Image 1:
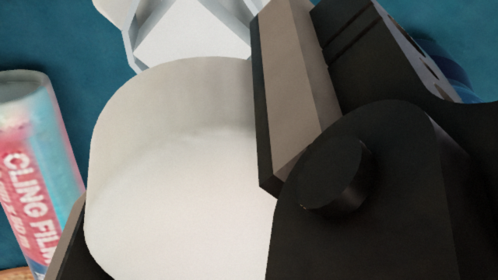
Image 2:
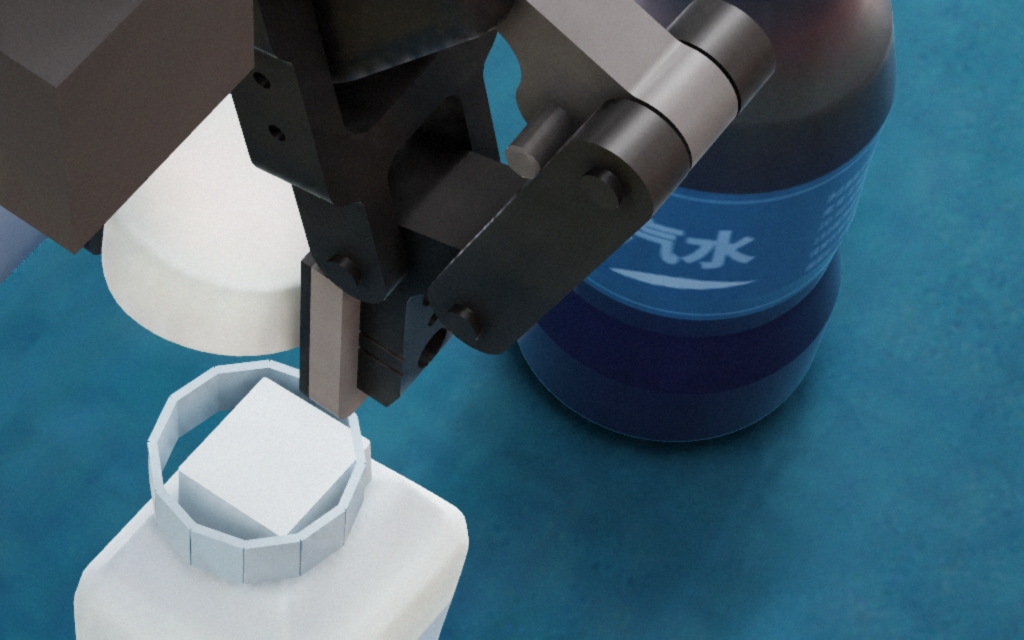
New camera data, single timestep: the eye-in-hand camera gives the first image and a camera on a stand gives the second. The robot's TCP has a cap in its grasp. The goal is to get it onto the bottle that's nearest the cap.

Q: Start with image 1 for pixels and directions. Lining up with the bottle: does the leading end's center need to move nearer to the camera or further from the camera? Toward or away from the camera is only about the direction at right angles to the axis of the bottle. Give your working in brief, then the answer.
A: Image 1: leading end at [214, 157], bottle at [195, 44]
Image 2: leading end at [234, 258], bottle at [258, 452]
Let g be the gap along the axis, d the offset away from image 1's camera, and s the offset to the right in image 1
s ≈ 4.9 mm
In image 1 it looks 15.9 mm out along the axis: 0.44 g + 0.9 d - 0.04 s = 15.9
In image 2 it looks 26.4 mm out along the axis: 0.5 g - 0.02 d + 0.87 s = 26.4
Solving: g = 44.1 mm, d = -3.7 mm
Answer: further
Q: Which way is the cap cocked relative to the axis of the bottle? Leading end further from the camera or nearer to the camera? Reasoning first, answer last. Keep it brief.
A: Leading end at [214, 157]
10 mm back along its center line: [221, 209]
If it were straight, that would be at [213, 204]
The difference has a component of 5.9 px further from the camera
At about 5.48 px/mm, that's 5.9 / 5.48 = 1.1 mm
Its tail end leans asin(1.1 / 10) = 6° that way, so its leading end points nearer to the camera
Answer: nearer
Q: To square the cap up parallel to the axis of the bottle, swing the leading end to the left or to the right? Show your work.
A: Leading end at [214, 157]
10 mm back along its center line: [221, 209]
If it were straight, that would be at [213, 204]
The difference has a component of 9.2 px to the right
At about 7.54 px/mm, that's 9.2 / 7.54 = 1.2 mm
Its tail end leans asin(1.2 / 10) = 7° that way, so its leading end points to the left
Answer: right
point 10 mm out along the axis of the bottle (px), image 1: [192, 65]
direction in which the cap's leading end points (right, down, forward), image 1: [-0.14, -0.68, 0.72]
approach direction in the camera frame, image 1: [-0.04, -0.59, 0.80]
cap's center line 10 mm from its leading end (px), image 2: [242, 210]
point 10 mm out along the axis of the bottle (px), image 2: [259, 418]
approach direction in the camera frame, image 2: [-0.07, 0.53, 0.84]
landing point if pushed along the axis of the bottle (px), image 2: [234, 423]
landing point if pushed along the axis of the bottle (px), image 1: [218, 30]
